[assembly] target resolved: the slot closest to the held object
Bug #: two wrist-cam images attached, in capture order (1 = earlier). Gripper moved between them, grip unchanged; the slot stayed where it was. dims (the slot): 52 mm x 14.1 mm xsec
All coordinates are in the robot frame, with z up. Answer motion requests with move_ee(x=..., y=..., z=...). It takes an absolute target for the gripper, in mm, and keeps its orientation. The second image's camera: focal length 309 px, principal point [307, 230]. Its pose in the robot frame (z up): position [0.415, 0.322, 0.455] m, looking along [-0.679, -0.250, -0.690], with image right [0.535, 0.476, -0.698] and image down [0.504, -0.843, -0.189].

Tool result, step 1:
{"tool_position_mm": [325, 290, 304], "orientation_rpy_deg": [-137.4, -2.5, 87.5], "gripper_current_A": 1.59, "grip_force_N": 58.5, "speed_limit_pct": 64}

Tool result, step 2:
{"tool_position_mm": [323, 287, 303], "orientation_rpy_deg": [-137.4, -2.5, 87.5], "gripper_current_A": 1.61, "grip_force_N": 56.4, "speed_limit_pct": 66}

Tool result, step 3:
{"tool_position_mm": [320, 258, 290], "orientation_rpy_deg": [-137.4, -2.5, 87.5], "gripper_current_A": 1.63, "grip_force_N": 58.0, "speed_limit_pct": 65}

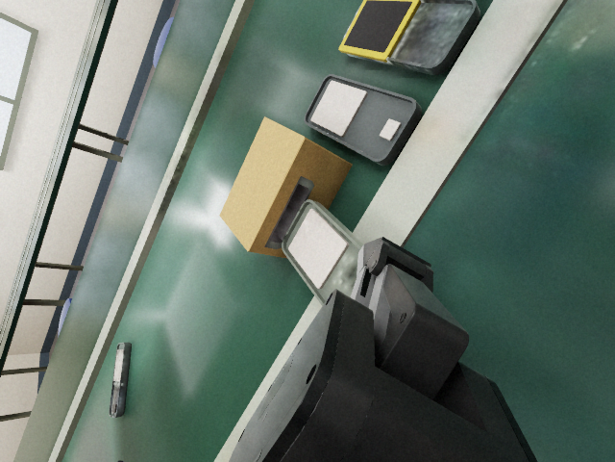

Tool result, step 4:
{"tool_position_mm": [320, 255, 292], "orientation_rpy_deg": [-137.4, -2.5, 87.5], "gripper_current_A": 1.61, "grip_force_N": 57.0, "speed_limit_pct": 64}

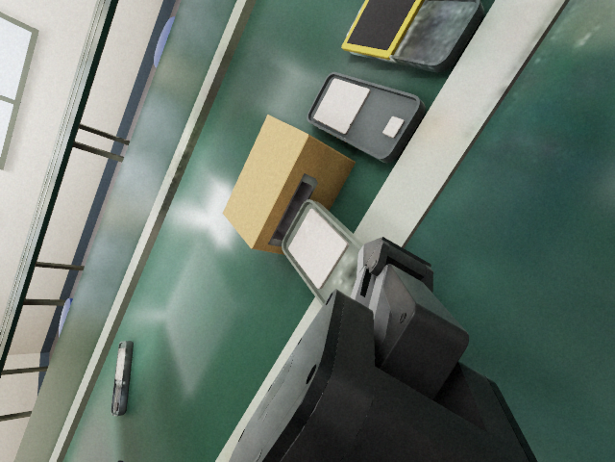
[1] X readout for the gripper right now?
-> 320 mm
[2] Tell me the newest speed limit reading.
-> 64%
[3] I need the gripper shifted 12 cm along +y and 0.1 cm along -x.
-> move_ee(x=319, y=375, z=292)
